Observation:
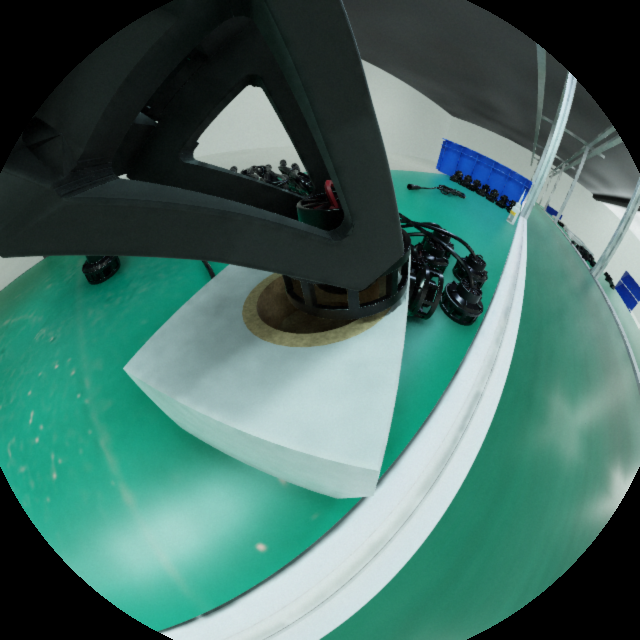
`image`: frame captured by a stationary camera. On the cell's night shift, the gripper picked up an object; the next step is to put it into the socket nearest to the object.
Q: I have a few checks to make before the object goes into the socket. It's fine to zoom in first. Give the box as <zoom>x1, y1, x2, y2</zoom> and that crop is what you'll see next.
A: <zoom>180, 110, 480, 410</zoom>
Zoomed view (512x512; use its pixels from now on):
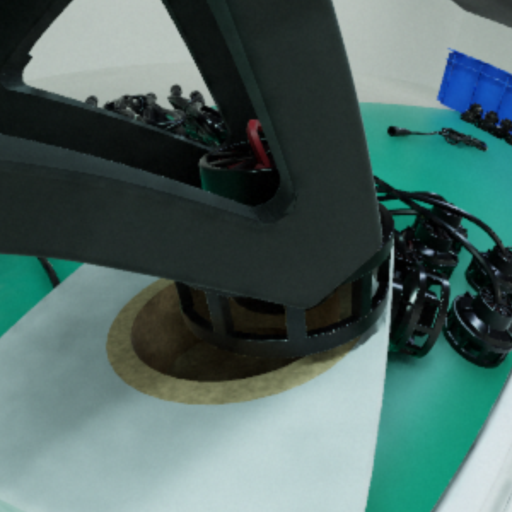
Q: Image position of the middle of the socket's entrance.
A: x=233, y=309
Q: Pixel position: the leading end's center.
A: x=283, y=288
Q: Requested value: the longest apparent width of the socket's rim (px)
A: 212 px
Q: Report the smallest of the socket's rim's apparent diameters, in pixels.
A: 115 px
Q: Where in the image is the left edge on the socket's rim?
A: x=131, y=325
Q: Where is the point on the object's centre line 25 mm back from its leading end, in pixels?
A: x=268, y=156
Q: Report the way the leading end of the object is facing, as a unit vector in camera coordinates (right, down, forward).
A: [0.15, 0.74, 0.66]
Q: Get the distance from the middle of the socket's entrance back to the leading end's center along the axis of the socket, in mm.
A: 3.2 mm
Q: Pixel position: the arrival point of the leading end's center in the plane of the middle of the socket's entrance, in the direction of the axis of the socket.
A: x=285, y=303
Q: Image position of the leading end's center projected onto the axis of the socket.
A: x=230, y=295
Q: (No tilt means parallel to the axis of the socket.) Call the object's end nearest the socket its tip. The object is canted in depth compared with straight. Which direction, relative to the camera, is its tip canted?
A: Away from the camera
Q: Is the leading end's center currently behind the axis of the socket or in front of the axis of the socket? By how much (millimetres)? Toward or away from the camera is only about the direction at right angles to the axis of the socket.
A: In front, 0.6 mm
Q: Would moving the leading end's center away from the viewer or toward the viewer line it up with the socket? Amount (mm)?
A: Away, 0.6 mm
